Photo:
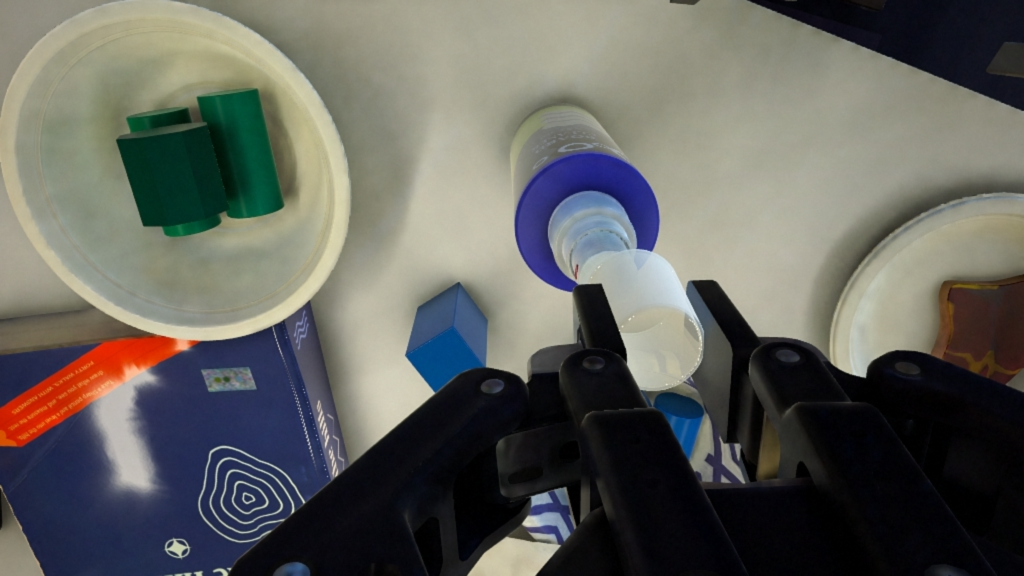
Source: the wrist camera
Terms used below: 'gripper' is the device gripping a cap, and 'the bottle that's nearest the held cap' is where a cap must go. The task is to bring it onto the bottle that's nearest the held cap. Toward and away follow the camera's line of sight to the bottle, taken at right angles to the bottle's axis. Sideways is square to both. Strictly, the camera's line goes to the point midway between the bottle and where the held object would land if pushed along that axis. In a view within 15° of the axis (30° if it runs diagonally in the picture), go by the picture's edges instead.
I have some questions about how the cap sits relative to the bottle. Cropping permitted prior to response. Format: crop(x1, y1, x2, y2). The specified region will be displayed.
crop(550, 180, 740, 370)
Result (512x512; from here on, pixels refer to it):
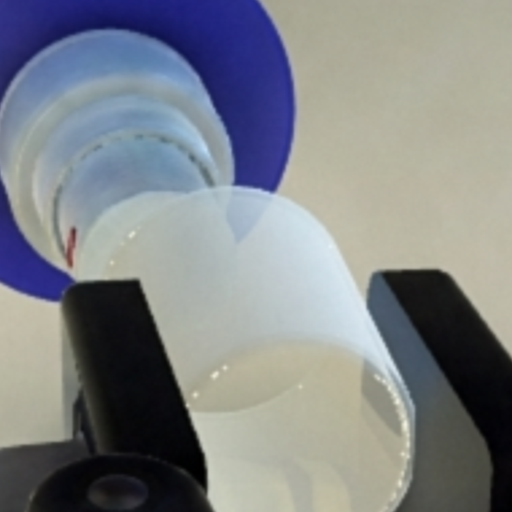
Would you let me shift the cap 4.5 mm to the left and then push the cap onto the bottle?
Yes. It's already straight, so go ahead.
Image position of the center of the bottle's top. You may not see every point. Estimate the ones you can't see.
[157, 269]
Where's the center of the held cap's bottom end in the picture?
[221, 305]
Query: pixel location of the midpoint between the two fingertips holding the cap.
[248, 368]
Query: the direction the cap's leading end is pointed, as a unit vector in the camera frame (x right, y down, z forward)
[-0.02, -0.39, 0.92]
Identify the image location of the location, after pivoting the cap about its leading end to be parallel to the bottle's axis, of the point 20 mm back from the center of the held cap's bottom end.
[259, 393]
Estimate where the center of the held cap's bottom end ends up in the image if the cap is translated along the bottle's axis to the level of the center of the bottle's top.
[195, 247]
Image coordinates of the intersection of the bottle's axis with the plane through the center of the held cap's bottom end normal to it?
[180, 329]
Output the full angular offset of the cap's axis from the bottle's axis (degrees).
1°
